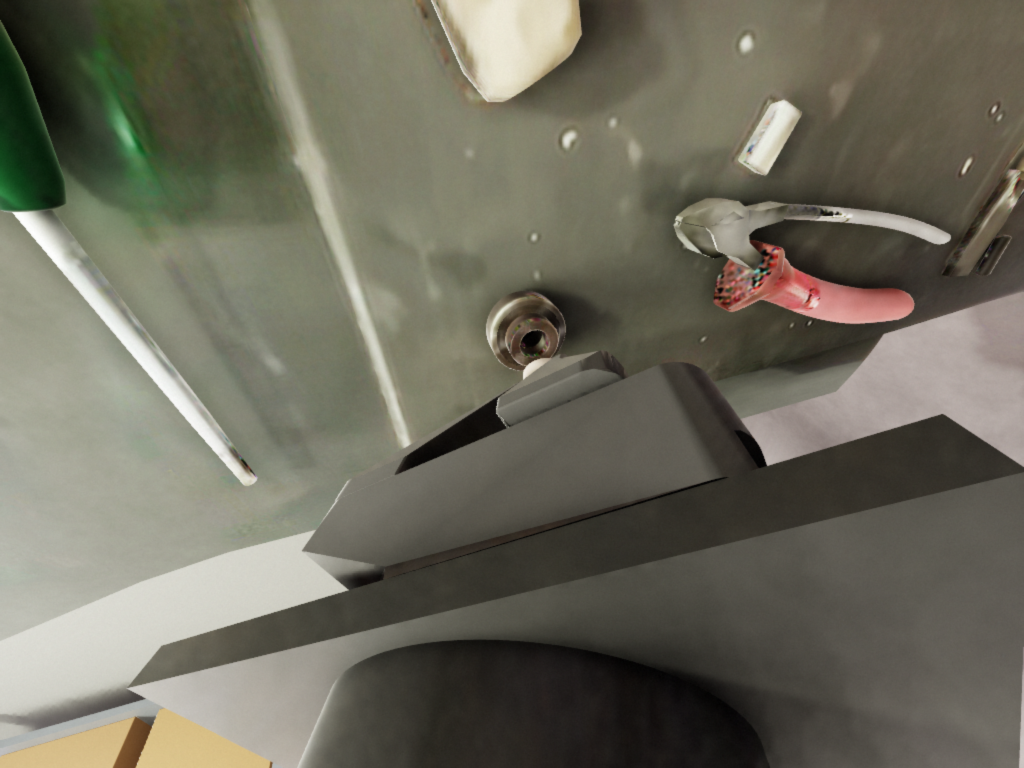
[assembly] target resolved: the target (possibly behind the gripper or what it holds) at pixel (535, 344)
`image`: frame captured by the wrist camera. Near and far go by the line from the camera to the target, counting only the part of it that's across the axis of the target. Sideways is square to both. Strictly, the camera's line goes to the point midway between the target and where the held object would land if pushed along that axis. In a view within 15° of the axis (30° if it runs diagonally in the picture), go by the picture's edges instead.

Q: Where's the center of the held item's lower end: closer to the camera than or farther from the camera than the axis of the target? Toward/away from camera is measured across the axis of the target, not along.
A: farther
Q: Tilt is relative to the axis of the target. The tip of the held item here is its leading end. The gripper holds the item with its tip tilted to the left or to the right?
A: The tip is tilted to the right.
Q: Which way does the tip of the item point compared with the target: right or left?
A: Right
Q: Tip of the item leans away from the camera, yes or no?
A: No
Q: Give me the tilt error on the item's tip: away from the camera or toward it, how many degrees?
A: Toward the camera, 7°
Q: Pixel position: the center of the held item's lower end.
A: (544, 372)
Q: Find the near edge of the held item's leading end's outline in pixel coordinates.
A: (534, 358)
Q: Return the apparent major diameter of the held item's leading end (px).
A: 44
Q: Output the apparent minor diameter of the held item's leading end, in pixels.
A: 30
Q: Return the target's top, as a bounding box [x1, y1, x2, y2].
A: [509, 320, 559, 367]
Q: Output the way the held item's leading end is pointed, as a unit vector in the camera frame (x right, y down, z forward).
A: [-0.07, -0.73, 0.68]
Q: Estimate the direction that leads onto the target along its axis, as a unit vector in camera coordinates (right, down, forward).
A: [-0.26, -0.52, 0.81]
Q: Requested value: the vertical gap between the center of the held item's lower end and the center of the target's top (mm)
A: 5
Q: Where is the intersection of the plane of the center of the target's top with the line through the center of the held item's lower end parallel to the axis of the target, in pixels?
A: (539, 365)
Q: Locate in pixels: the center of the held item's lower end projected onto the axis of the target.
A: (539, 351)
